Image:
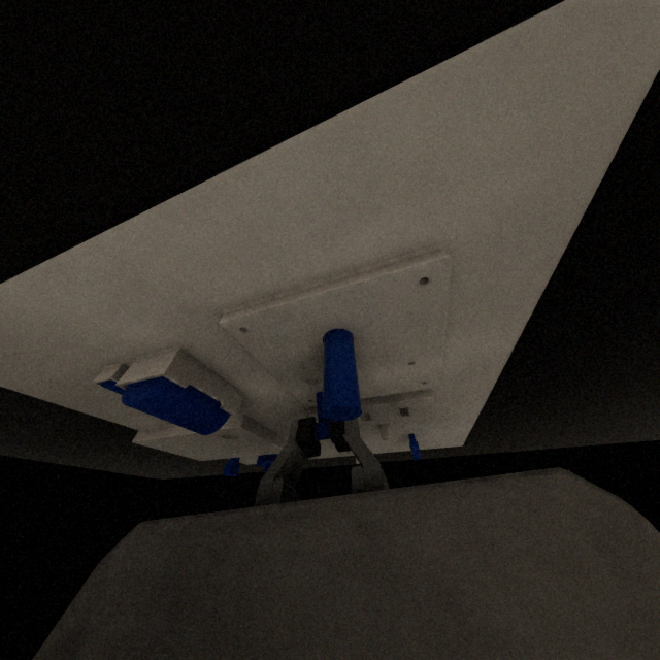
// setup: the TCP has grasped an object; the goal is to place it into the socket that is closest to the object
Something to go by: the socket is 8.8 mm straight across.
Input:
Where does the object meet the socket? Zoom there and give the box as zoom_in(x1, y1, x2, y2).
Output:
zoom_in(250, 340, 360, 450)
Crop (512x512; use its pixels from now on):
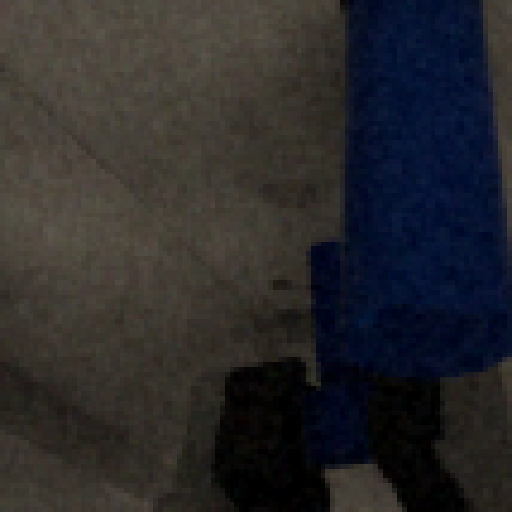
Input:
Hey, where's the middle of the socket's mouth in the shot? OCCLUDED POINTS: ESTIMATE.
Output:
(288, 194)
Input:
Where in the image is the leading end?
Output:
(334, 249)
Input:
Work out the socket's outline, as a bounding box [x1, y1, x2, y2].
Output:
[259, 179, 316, 209]
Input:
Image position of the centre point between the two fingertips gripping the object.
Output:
(352, 362)
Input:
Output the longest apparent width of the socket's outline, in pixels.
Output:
57
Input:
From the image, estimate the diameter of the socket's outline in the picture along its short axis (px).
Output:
29
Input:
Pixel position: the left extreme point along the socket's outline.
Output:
(259, 193)
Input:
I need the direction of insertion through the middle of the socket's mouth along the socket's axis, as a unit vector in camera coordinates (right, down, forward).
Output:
[-0.01, -0.71, 0.70]
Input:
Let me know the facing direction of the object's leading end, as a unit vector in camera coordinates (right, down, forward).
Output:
[-0.12, -0.79, 0.61]
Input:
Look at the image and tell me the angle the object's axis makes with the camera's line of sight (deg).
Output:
70
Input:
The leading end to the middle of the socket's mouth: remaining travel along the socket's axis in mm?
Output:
8 mm
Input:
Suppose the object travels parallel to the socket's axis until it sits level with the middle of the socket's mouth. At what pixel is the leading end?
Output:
(335, 201)
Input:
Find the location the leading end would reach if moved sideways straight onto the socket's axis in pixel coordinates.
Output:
(284, 242)
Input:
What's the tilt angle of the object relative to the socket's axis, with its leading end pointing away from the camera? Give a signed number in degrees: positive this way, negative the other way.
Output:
-6
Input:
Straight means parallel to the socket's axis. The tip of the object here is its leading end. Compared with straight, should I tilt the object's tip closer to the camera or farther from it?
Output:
Farther from the camera.
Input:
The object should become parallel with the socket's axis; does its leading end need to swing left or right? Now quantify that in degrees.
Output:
7° right
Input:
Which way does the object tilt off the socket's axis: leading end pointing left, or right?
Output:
left
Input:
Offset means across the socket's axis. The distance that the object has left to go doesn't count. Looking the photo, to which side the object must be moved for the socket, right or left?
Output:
Left
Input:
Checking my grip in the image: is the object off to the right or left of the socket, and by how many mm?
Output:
Right, 8 mm
